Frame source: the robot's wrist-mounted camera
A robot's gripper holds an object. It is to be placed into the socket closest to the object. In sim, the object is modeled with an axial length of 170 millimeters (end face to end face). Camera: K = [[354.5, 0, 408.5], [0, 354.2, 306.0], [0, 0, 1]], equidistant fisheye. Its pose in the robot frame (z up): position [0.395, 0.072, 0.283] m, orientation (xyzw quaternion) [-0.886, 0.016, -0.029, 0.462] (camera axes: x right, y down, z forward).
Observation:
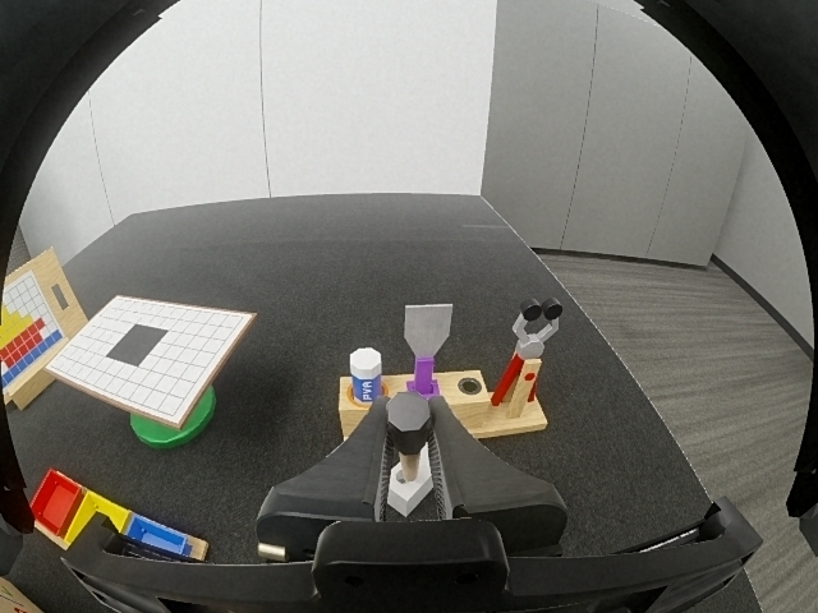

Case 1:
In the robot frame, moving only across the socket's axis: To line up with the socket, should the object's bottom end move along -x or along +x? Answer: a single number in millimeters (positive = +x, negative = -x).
-4.3
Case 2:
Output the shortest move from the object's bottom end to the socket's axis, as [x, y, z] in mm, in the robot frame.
[-4.3, 3.1, 0.0]
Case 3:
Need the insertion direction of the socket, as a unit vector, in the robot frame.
[0.00, 0.00, -1.00]
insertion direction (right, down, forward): [-0.04, 0.82, 0.57]
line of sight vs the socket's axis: 28°
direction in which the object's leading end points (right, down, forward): [0.01, 0.56, 0.83]
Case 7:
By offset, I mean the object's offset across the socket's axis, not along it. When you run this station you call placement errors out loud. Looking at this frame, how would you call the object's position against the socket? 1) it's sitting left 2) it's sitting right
2
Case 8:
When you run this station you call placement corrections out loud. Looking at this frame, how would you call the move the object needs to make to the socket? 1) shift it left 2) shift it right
1
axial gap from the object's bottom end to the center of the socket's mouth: 8.1 mm
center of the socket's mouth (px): [404, 476]
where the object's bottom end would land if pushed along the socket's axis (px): [409, 479]
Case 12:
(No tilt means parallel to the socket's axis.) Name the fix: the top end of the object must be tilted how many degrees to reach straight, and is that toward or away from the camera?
21 degrees away from the camera
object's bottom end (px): [410, 475]
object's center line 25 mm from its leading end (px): [410, 471]
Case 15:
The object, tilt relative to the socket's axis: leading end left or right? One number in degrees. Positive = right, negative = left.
1
